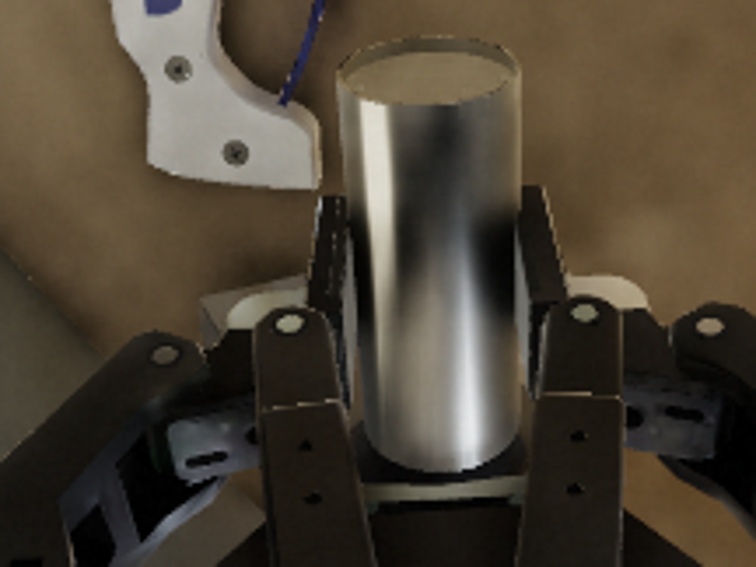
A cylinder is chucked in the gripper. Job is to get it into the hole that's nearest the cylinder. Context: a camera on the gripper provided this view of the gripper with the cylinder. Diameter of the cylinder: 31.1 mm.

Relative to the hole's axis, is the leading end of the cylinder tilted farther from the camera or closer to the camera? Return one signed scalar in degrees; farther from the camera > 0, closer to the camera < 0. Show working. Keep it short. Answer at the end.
Leading end at (442, 421)
50 mm back along its center line: (434, 209)
If it were straight, that would be at (433, 198)
The difference has a component of 10.4 px closer to the camera
At about 2.22 px/mm, that's 10.4 / 2.22 = 4.7 mm
Its tail end leans asin(4.7 / 50) = 5° that way, so its leading end points farther from the camera
=> 5
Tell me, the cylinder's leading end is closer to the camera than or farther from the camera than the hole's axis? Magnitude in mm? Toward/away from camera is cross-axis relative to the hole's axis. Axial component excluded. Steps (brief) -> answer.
Leading end at (442, 421), hole at (431, 451)
Gap along the axis ≈ 9.1 mm
Pushed straight in, it lands at (443, 456)
Its miss has a component of 5.3 px closer to the camera
Scale that way ≈ 2.83 px/mm
Offset = 5.3 / 2.83 = 1.9 mm
=> closer, 1.9 mm
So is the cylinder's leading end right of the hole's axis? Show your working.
Leading end at (442, 421), hole at (431, 451)
Gap along the axis ≈ 9.1 mm
Pushed straight in, it lands at (443, 456)
Its miss has a component of 12.4 px right
Scale that way ≈ 4.85 px/mm
Offset = 12.4 / 4.85 = 2.6 mm
=> yes
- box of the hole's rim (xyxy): [348, 405, 514, 502]
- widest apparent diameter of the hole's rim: 165 px
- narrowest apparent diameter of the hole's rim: 96 px
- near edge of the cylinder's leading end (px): (444, 472)
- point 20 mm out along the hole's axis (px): (427, 372)
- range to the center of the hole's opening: 23.5 cm
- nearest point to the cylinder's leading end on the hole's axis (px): (429, 416)
